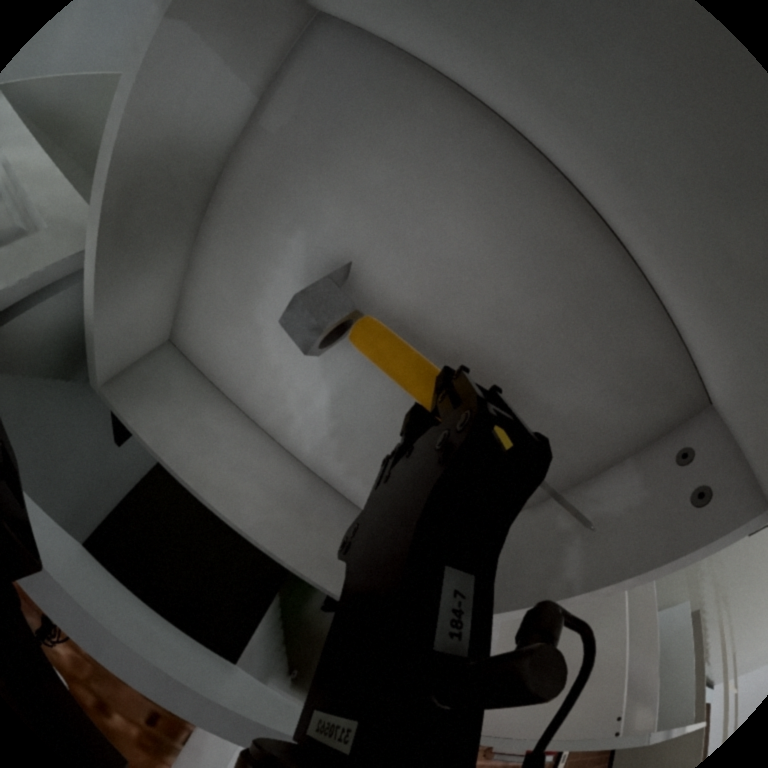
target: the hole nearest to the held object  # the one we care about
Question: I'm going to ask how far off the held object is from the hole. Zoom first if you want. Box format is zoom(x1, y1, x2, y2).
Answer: zoom(280, 250, 470, 440)
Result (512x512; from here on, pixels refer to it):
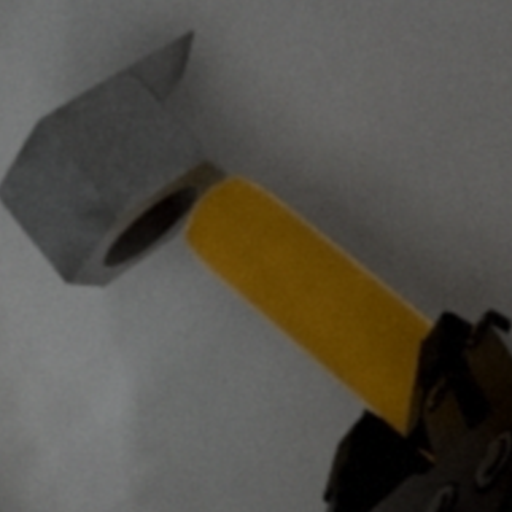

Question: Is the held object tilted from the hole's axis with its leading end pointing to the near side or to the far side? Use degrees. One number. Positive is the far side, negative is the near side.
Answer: 3

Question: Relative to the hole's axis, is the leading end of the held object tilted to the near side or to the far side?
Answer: Far side

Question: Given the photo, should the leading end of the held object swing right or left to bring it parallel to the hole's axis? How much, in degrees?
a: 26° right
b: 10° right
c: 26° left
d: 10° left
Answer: b

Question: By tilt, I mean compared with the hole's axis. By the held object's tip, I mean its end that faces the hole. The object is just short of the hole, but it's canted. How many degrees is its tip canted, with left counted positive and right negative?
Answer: +10°

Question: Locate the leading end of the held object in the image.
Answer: (206, 203)

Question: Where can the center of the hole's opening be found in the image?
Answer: (151, 227)

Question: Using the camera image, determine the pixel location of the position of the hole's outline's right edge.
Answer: (197, 187)

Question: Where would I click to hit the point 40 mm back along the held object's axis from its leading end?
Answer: (372, 341)

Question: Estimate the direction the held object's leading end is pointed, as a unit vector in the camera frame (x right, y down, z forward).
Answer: [-0.76, -0.64, 0.11]

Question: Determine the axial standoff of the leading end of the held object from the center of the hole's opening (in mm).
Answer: 3.4 mm

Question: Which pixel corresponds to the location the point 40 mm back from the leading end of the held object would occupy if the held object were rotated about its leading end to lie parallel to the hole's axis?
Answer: (346, 368)

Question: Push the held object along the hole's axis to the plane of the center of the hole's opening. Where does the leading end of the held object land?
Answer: (194, 190)
